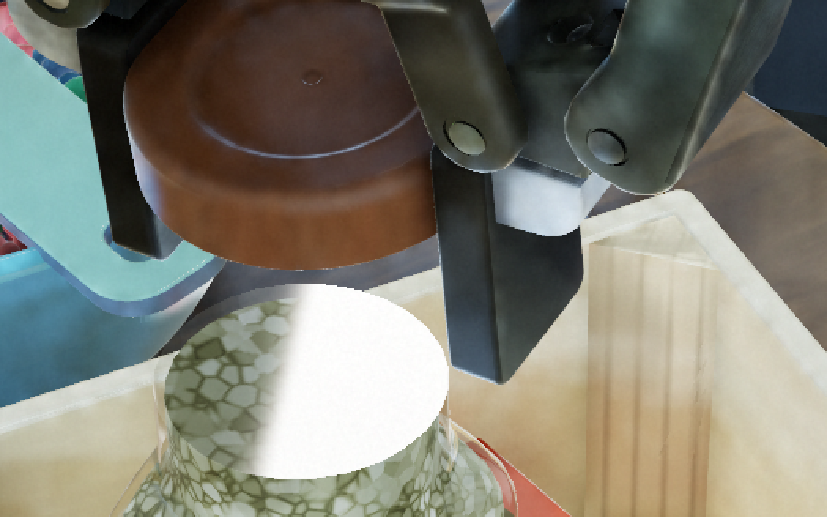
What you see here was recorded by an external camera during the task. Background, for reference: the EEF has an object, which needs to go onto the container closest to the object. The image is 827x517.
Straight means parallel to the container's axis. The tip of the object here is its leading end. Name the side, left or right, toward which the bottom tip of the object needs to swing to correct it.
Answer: left
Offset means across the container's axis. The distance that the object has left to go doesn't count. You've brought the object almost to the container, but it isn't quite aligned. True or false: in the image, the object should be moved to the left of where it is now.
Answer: True
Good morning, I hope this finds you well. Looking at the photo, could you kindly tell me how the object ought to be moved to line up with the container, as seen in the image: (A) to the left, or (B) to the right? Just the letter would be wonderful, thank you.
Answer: A
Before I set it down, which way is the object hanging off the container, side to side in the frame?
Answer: Right
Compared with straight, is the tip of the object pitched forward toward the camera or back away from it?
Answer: The tip is pitched back away from the camera.
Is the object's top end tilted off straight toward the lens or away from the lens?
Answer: Toward the lens, 3 degrees.
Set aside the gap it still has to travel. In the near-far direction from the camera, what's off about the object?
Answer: It's too far from the camera.
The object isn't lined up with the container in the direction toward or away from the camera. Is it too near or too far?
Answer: Too far
